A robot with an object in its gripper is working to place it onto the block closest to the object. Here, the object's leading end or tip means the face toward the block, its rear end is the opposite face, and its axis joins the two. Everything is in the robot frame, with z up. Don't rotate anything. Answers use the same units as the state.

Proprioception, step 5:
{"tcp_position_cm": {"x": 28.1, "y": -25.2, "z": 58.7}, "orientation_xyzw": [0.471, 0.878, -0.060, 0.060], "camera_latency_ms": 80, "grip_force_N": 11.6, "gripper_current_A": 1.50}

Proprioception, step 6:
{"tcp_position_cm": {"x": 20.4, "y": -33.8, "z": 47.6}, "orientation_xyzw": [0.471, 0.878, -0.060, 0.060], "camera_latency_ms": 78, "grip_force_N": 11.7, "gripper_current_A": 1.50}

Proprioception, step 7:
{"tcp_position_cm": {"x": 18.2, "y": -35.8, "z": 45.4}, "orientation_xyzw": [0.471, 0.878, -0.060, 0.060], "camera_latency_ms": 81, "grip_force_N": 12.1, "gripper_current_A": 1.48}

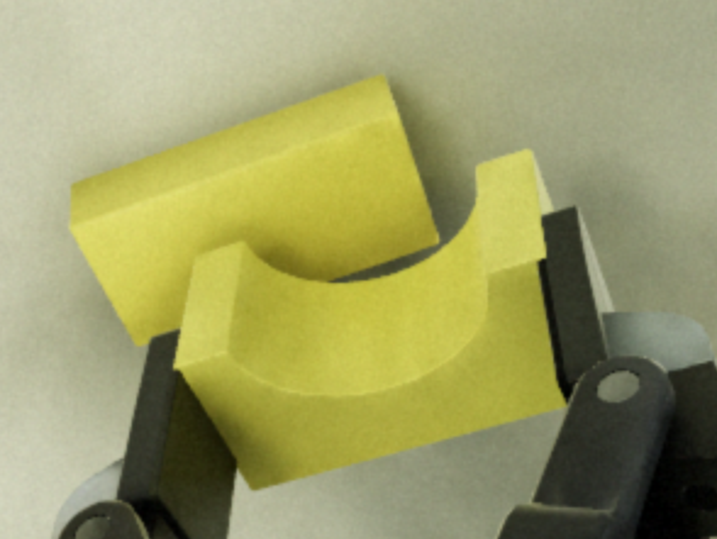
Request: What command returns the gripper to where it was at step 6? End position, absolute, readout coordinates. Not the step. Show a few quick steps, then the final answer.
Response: Now at {"x": 18.2, "y": -35.8, "z": 45.4}
Move by {"x": 2.2, "y": 2.0, "z": 2.2}
x: 18.2 + 2.2 = 20.4
y: -35.8 + 2.0 = -33.8
z: 45.4 + 2.2 = 47.6
So: {"x": 20.4, "y": -33.8, "z": 47.6}

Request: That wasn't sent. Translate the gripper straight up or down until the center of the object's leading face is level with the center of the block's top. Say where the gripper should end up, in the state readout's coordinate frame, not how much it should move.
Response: {"x": 18.2, "y": -35.8, "z": 44.1}

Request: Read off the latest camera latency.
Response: 81 ms
